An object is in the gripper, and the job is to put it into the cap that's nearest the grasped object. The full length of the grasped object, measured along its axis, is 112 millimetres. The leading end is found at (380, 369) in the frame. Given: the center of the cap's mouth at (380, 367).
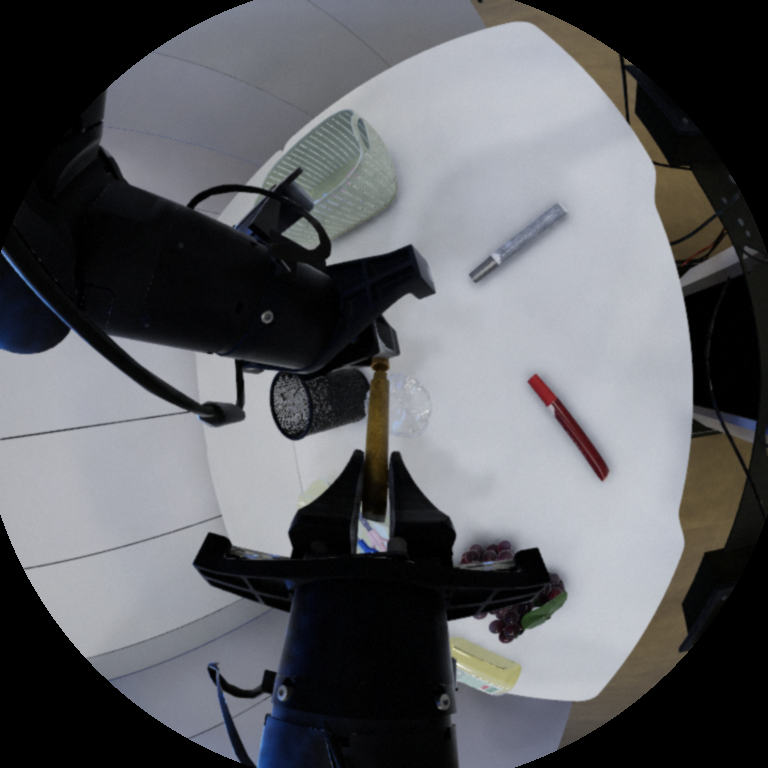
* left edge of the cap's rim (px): (372, 367)
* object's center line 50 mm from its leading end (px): (378, 426)
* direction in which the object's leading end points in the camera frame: [0.03, -0.77, 0.64]
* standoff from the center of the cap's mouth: 3 mm
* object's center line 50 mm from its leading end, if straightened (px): (378, 432)
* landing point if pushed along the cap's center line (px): (380, 367)
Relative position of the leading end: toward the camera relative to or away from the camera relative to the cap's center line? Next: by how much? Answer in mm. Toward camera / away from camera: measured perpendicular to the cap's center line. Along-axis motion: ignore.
0 mm
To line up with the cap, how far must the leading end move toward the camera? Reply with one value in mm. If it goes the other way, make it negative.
0
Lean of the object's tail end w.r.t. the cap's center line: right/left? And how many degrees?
0 degrees
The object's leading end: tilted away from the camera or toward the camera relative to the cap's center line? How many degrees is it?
away, 10 degrees
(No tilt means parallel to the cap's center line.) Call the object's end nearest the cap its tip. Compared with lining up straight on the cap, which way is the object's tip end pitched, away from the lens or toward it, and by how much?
Away from the lens, 10°
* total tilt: 10 degrees
